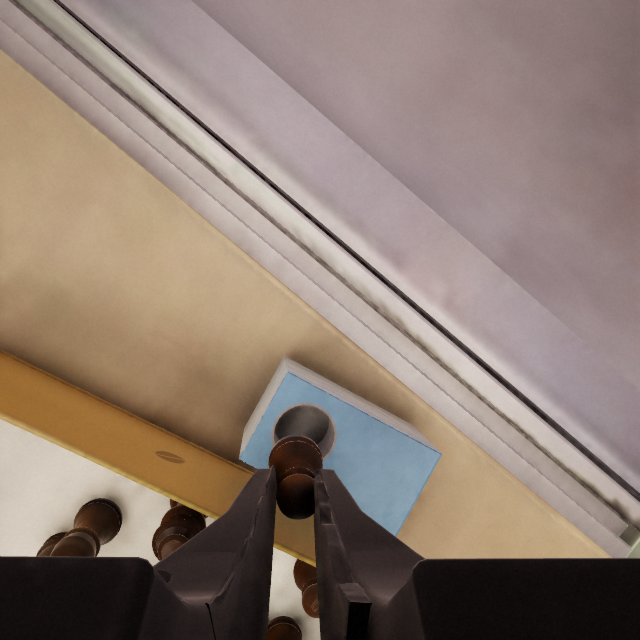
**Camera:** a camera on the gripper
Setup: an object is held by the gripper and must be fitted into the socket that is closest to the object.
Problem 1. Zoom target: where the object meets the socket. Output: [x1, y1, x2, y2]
[180, 320, 370, 510]
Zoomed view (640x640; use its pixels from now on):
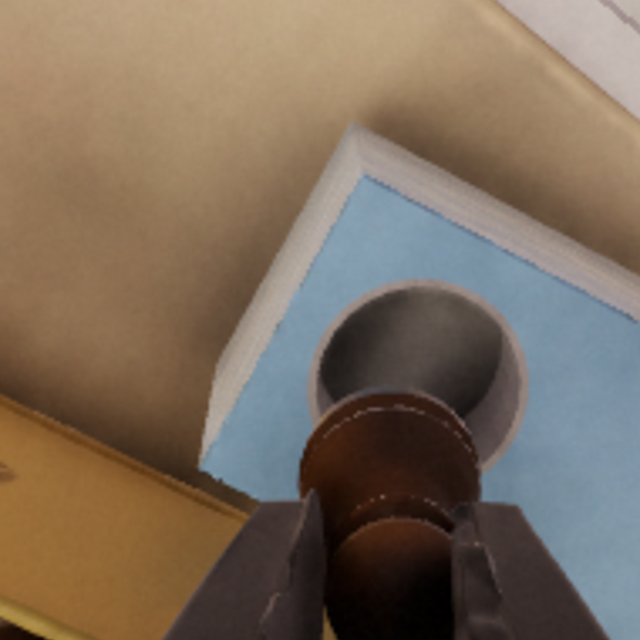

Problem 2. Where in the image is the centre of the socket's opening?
(418, 388)

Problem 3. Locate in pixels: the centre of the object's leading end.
(388, 463)

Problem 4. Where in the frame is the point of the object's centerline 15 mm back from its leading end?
(395, 541)

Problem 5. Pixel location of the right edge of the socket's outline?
(519, 367)

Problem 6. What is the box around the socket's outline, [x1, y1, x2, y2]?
[316, 287, 519, 488]

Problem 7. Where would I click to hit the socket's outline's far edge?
(437, 486)

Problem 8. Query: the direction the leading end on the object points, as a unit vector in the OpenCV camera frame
[-0.08, -0.18, 0.98]

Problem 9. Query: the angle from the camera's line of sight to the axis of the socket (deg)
16

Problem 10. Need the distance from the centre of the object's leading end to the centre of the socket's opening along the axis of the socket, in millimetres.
17.5

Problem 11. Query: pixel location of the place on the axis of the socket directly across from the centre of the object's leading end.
(431, 441)

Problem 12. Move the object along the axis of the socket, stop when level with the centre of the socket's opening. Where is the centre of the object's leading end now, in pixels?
(380, 407)

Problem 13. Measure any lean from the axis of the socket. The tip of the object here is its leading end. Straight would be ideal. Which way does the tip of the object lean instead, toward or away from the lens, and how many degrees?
Toward the lens, 7°

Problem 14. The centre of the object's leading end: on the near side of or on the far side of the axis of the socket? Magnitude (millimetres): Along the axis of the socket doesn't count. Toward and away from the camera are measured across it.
1.1 mm to the far side

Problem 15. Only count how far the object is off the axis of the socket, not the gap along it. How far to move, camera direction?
1.1 mm toward the camera.
